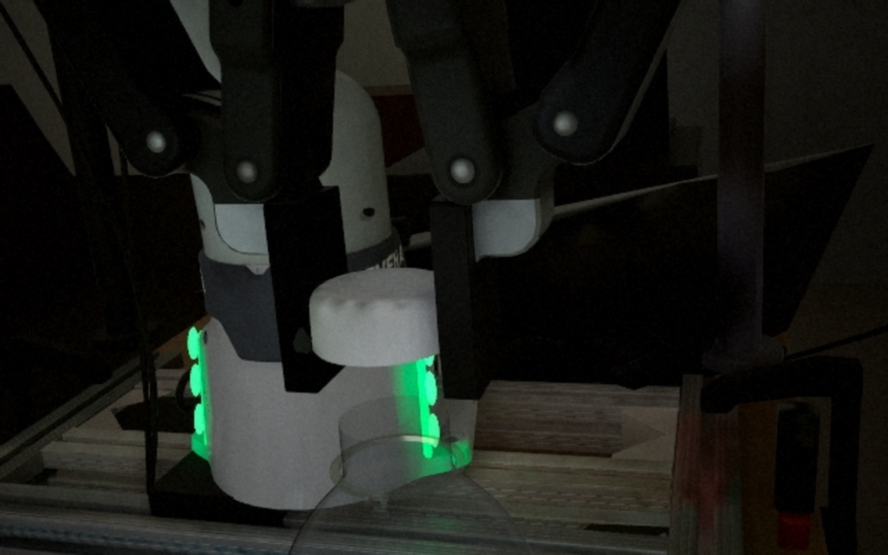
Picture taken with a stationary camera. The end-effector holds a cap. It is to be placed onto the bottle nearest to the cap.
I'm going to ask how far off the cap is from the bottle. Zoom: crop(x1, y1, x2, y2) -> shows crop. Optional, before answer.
crop(250, 230, 540, 520)
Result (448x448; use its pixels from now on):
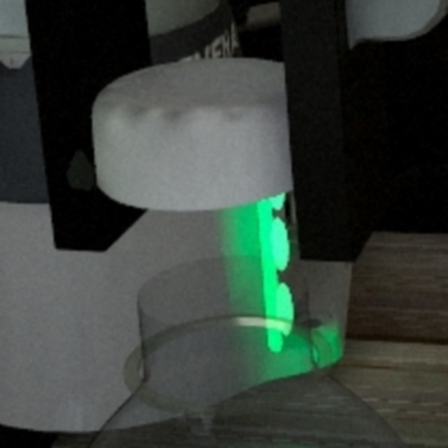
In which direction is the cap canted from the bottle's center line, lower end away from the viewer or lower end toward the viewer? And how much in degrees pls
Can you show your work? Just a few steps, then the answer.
Lower end at (210, 171)
10 mm back along its center line: (203, 96)
If it were straight, that would be at (203, 96)
The difference has a component of 0.3 px away from the viewer
At about 2.29 px/mm, that's 0.3 / 2.29 = 0.1 mm
Its upper end leans asin(0.1 / 10) = 1° that way, so its lower end points toward the viewer
=> Toward, 1 degree
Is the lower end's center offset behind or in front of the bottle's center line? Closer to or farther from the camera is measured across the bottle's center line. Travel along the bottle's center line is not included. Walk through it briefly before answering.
Lower end at (210, 171), bottle at (222, 289)
Gap along the axis ≈ 17.0 mm
Pushed straight on, it lands at (220, 295)
Its miss has a component of 6.0 px toward the viewer
Scale that way ≈ 3.19 px/mm
Offset = 6.0 / 3.19 = 1.9 mm
=> In front
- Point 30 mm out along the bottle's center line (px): (202, 69)
